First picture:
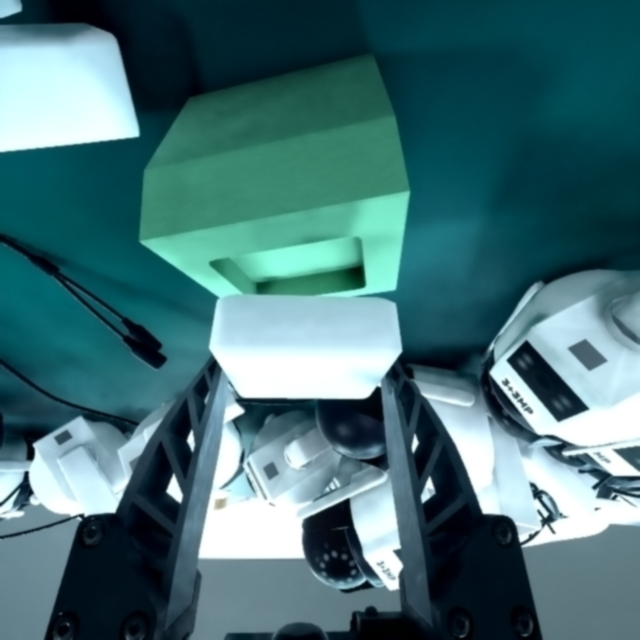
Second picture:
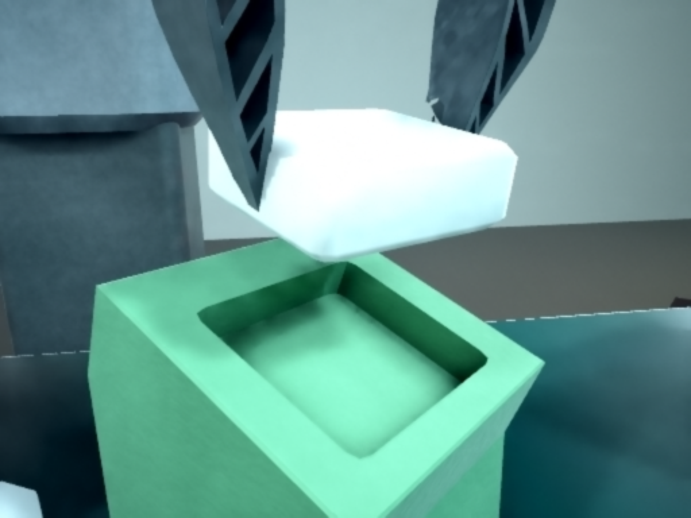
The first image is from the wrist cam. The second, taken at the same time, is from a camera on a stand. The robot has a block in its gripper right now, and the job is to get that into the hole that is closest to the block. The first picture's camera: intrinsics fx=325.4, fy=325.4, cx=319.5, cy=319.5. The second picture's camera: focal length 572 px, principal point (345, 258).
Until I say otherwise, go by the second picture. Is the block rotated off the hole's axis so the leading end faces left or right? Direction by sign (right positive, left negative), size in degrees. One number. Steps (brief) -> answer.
Leading end at (354, 211)
20 mm back along its center line: (362, 132)
If it were straight, that would be at (378, 137)
The difference has a component of 17.4 px left
At about 4.18 px/mm, that's 17.4 / 4.18 = 4.2 mm
Its back end leans asin(4.2 / 20) = 12° that way, so its leading end points right
Answer: 12
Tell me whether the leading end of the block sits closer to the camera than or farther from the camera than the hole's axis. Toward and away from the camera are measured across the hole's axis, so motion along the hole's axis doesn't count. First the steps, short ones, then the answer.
The second picture: leading end at (354, 211), hole at (352, 337)
The first picture: leading end at (306, 328), hole at (297, 276)
Let g be the gap along the axis, d the offset away from the second picture's camera, and s the offset to the right in the second picture
s ≈ -10.0 mm
In the second picture it looks 29.9 mm out along the axis: 0.82 g + 0.57 d + 0.02 s = 29.9
In the first picture it looks 20.0 mm out along the axis: 0.91 g - 0.27 d + 0.3 s = 20.0
Solving: g = 28.7 mm, d = 11.5 mm
Answer: farther
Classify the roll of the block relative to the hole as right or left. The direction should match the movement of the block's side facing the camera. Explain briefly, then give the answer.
Across its leading end, its midline runs from (257, 226) to (431, 199)
Matched to the hole, that would run from (275, 235) to (413, 193)
So it's rolled about 14° left
Answer: left
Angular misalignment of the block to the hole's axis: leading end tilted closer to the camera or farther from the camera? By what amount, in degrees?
4° closer
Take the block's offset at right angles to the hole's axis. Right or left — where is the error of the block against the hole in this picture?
Left
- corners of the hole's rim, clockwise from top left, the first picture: (204, 261), (361, 234), (366, 288), (255, 304)
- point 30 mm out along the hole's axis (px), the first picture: (302, 340)
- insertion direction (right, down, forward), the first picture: [-0.09, -0.96, 0.28]
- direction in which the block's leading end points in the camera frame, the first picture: [-0.01, -0.88, 0.47]
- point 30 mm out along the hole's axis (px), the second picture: (388, 238)
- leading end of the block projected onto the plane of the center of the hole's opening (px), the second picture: (324, 301)
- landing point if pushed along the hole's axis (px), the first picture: (301, 261)
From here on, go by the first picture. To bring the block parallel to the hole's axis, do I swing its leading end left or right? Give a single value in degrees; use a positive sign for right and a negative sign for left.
-5
